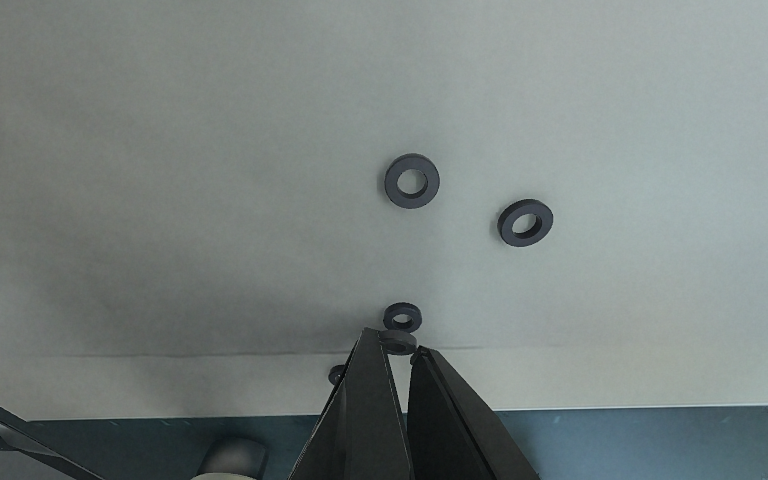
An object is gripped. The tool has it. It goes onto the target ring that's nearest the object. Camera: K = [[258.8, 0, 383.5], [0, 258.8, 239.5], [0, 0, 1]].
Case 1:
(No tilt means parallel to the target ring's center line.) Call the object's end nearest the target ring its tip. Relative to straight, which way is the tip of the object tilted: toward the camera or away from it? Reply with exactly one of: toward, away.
toward
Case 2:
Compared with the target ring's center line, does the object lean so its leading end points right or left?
right
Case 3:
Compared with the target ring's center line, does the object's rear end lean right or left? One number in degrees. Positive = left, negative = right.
+6
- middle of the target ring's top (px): (402, 322)
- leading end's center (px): (396, 338)
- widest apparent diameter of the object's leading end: 42 px
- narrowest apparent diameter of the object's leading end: 17 px
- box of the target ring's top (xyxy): [383, 308, 422, 335]
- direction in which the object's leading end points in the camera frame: [0.12, -0.73, 0.67]
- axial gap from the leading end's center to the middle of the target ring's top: 4.6 mm
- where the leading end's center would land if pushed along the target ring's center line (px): (395, 322)
